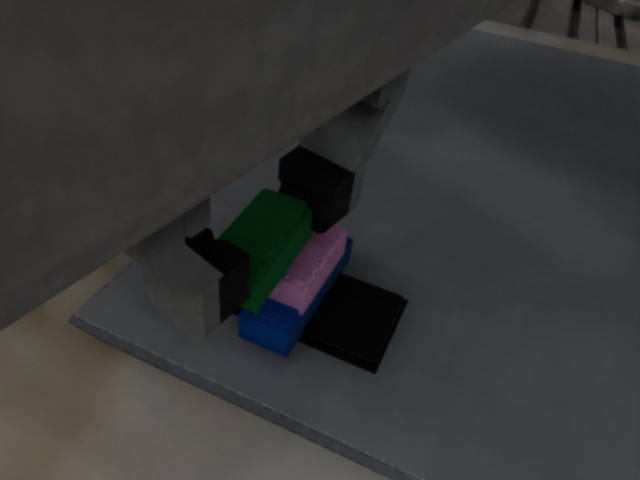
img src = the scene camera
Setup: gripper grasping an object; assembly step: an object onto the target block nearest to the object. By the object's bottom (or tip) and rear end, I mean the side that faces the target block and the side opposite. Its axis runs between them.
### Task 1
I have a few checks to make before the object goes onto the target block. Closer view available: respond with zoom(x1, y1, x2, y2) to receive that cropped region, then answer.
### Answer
zoom(60, 130, 400, 470)
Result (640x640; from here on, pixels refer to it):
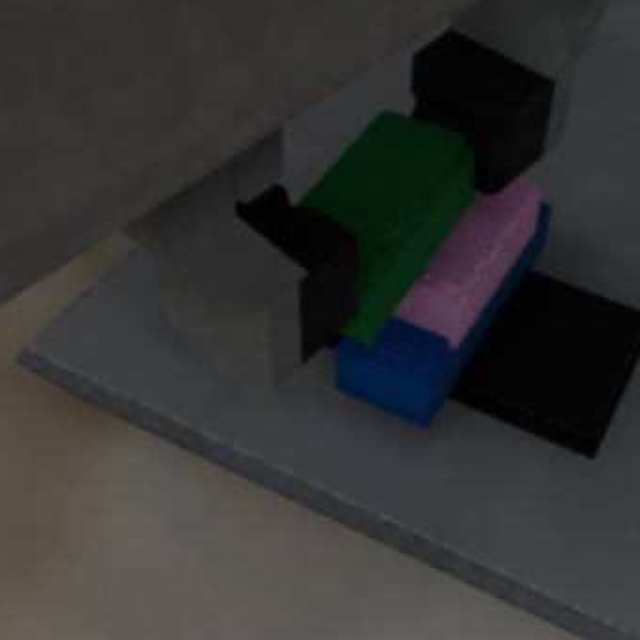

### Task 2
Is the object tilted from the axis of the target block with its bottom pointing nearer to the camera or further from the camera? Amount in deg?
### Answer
3° further

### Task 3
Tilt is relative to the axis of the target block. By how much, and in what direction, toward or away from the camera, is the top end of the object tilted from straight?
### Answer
3° toward the camera

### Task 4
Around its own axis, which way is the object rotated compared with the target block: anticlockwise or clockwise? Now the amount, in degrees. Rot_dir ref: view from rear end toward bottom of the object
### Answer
1° anticlockwise

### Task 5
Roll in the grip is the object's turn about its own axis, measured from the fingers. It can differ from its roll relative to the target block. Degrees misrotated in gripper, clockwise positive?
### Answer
-12°

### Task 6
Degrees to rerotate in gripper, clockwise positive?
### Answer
+12°

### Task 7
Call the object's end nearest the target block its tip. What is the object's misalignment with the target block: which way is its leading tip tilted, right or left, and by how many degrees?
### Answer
Right, 2 degrees

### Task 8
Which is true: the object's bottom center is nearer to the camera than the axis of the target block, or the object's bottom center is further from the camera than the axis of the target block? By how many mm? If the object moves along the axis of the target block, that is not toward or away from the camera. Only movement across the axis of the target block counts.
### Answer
15.6 mm nearer

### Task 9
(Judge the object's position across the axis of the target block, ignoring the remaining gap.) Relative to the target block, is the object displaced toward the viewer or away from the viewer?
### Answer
Toward the viewer
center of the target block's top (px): [459, 215]
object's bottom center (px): [376, 244]
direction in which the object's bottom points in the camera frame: [-0.07, 0.74, 0.67]
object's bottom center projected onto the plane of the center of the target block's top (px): [375, 279]
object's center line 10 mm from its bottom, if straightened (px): [378, 188]
